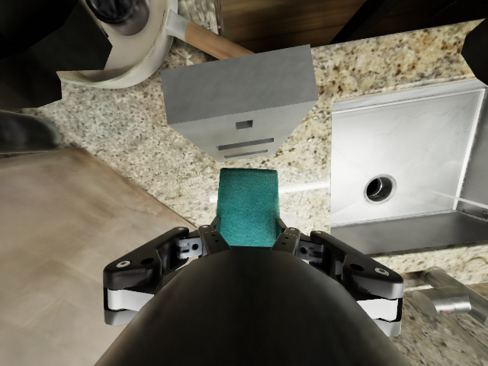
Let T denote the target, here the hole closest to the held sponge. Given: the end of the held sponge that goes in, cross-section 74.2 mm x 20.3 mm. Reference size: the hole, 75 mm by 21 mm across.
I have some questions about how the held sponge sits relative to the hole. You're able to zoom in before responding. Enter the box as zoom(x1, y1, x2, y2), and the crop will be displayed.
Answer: zoom(180, 110, 330, 260)
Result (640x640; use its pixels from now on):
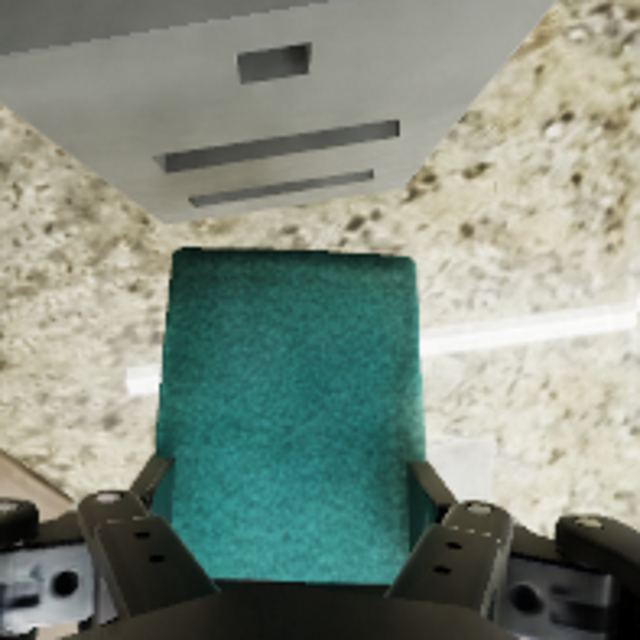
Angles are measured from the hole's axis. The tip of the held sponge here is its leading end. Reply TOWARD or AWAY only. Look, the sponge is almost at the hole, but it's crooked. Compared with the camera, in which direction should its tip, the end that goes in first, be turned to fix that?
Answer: TOWARD
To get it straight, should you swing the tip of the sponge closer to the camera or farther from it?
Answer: closer
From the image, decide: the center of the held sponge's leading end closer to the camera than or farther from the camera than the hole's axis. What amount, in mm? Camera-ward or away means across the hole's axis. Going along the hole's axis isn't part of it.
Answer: Hard to tell from this view: probably between 7.0 mm closer and 8.0 mm farther. A closer look or another angle would help.
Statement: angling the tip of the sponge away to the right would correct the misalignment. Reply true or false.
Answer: false
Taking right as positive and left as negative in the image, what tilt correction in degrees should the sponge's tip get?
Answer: -9°
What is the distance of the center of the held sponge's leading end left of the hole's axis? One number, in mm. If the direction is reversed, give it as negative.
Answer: 0.0
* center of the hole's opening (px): (280, 146)
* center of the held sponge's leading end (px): (296, 258)
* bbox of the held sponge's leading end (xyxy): [175, 244, 409, 271]
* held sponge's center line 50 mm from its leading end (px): (294, 427)
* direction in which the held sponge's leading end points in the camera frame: [0.02, -0.96, 0.26]
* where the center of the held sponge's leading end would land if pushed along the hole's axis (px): (280, 146)
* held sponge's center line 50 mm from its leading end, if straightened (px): (321, 424)
